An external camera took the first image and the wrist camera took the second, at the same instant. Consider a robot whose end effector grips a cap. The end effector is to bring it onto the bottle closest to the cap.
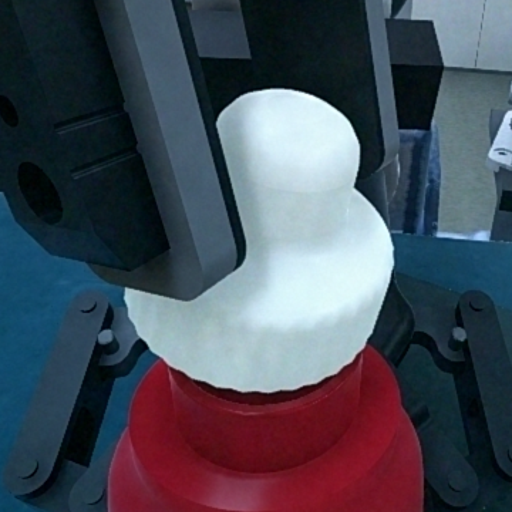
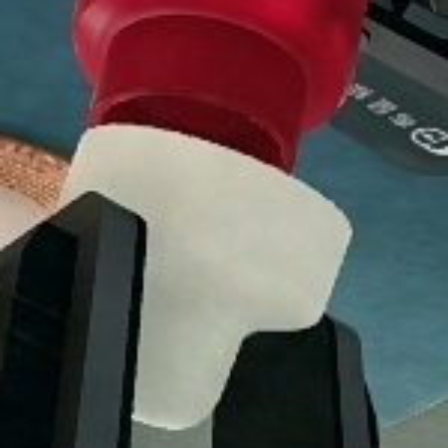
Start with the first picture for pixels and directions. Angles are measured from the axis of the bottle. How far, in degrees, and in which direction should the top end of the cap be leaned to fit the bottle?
10° to the left
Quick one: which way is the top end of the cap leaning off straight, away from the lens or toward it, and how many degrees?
Toward the lens, 9°
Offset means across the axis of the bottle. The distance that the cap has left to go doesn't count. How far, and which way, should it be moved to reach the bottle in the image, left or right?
1.4 mm right
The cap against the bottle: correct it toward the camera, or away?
toward the camera
